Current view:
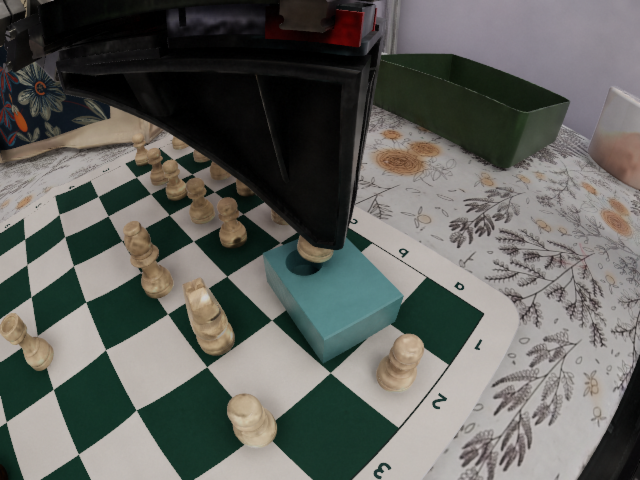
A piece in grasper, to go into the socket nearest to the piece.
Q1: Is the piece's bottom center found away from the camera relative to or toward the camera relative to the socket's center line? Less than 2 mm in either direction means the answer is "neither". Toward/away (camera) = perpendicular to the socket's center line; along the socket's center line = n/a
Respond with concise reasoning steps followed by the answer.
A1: Bottom at (315, 249), socket at (304, 261)
Gap along the axis ≈ 5.3 mm
Pushed straight in, it lands at (315, 257)
Its miss has a component of 4.0 px away from the camera
Scale that way ≈ 1.58 px/mm
Offset = 4.0 / 1.58 = 2.5 mm
Final answer: Away
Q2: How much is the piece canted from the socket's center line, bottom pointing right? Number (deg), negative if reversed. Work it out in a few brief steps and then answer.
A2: Bottom at (315, 249)
10 mm back along its center line: (319, 233)
If it were straight, that would be at (315, 232)
The difference has a component of 3.6 px right
At about 2.35 px/mm, that's 3.6 / 2.35 = 1.5 mm
Its top leans asin(1.5 / 10) = 9° that way, so its bottom points left
Final answer: -9
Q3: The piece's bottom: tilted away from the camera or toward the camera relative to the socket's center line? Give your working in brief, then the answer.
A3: If it were straight, the piece would be seen about 46° from end-on
It's seen about 43° from end-on
Its top leans 46 - 43 = 3° toward the camera, so its bottom points away from the camera
Final answer: Away
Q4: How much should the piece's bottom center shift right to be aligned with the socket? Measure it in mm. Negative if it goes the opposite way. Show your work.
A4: Bottom at (315, 249), socket at (304, 261)
Gap along the axis ≈ 5.3 mm
Pushed straight in, it lands at (315, 257)
Its miss has a component of 11.0 px right
Scale that way ≈ 2.2 px/mm
Offset = 11.0 / 2.2 = 5.0 mm
Final answer: -5.0
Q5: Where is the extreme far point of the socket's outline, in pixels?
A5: (304, 248)
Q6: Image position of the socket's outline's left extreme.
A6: (285, 261)
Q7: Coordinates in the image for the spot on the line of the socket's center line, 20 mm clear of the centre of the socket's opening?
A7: (303, 227)
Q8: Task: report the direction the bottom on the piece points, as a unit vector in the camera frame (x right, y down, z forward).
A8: [-0.17, 0.68, 0.71]
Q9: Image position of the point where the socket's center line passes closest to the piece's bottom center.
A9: (304, 253)
